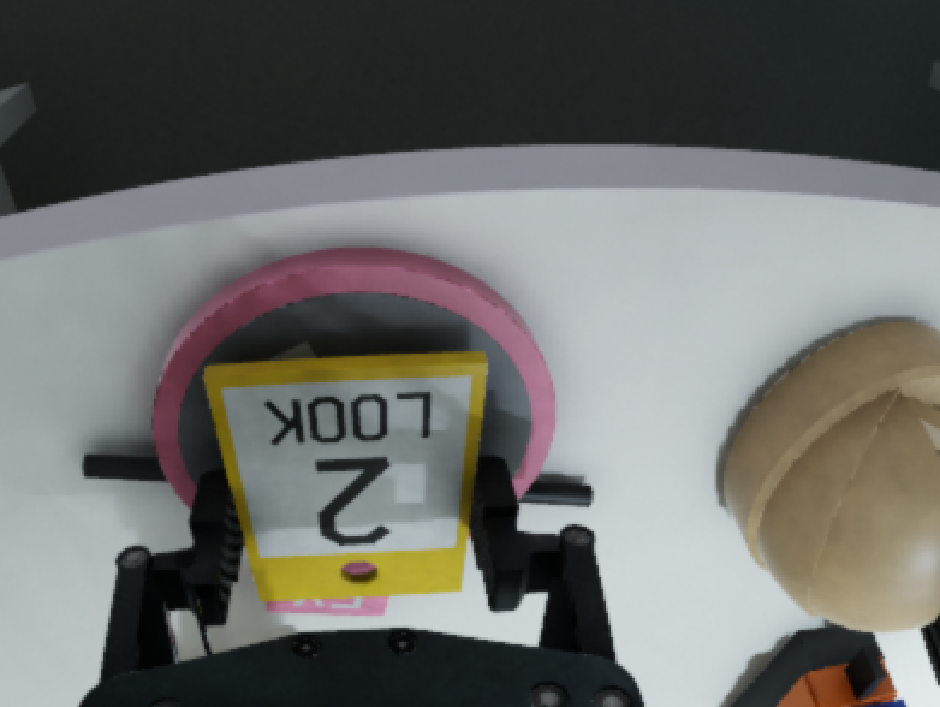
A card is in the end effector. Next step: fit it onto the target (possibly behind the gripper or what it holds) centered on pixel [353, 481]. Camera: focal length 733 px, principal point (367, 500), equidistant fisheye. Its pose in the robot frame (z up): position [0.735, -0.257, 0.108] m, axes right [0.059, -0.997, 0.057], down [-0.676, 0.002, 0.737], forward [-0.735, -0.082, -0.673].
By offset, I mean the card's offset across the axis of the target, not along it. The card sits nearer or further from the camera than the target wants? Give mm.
Nearer, 6.1 mm.
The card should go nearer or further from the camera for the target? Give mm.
Further, 6.1 mm.
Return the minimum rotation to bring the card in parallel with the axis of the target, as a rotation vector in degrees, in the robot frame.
[1, 1, 0]
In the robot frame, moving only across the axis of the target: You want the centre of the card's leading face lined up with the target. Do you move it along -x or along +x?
-x
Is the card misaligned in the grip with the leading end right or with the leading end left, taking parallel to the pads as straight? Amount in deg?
Hard to tell from this view: probably between 16 degrees left and 16 degrees right. A closer look or another angle would help.
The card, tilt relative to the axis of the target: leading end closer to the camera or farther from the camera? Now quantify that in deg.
Closer, 1 degree
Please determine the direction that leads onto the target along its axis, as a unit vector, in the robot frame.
[0.00, 0.00, -1.00]
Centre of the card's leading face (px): (353, 490)
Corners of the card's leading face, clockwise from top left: (205, 364), (484, 350), (459, 580), (260, 589)
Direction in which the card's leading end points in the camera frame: [-0.04, -0.75, 0.66]
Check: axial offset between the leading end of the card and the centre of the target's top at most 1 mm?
No
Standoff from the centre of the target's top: 8.4 mm
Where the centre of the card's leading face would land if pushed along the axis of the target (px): (351, 464)
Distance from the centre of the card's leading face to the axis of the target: 6.1 mm
